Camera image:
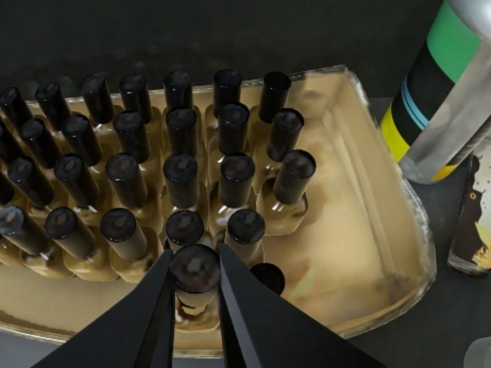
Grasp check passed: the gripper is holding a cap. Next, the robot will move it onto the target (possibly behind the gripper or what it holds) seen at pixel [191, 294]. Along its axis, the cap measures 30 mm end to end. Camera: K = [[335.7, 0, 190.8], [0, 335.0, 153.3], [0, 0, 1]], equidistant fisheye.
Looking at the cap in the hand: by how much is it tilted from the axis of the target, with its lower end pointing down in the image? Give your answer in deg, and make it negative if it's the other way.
1

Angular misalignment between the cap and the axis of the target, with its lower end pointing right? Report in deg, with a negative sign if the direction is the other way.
-1

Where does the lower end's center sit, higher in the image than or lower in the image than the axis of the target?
higher

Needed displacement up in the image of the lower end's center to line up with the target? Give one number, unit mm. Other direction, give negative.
-2.0

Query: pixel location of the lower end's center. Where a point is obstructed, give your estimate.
[196, 287]

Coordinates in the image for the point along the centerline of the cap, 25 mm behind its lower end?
[196, 271]

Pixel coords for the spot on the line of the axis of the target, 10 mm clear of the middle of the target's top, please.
[190, 289]

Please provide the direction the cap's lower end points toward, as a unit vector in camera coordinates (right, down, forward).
[0.02, 0.56, 0.83]

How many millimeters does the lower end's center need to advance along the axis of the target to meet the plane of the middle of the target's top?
Hard to tell when looking along the axis: roughly 2 to 16 mm. A side view would settle it.

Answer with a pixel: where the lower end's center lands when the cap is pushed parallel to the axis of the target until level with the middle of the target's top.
[196, 289]

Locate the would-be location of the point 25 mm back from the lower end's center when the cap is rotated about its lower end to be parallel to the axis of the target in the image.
[194, 272]
